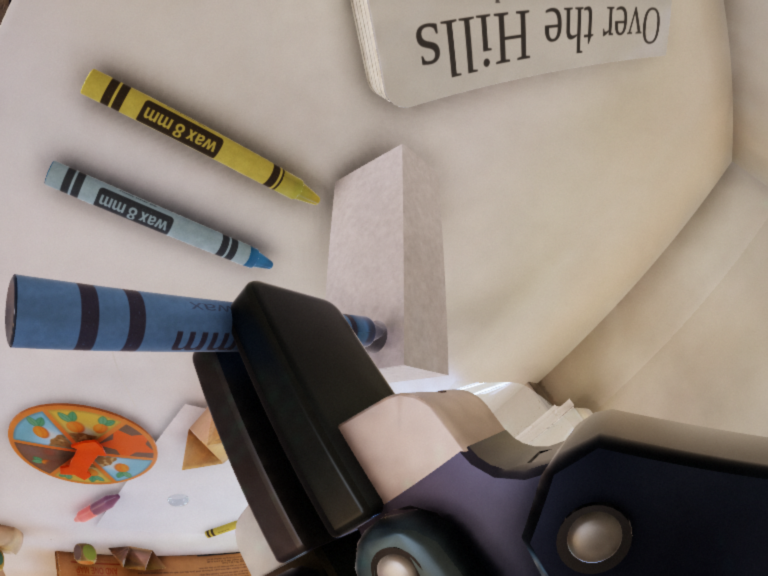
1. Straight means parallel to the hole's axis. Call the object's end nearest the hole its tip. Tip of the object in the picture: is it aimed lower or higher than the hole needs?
higher
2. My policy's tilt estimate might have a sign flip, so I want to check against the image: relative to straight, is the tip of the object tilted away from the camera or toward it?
The tip is tilted away from the camera.
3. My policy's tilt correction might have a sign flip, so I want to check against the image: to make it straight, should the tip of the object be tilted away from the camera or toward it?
The tip should be tilted toward the camera.
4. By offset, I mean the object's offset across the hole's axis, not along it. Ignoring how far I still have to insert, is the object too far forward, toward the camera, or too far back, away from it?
It's too far forward.
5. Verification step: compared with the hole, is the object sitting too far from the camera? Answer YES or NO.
NO
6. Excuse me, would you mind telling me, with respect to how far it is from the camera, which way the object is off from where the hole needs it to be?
Too near the camera
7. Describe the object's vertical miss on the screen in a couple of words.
Too far up
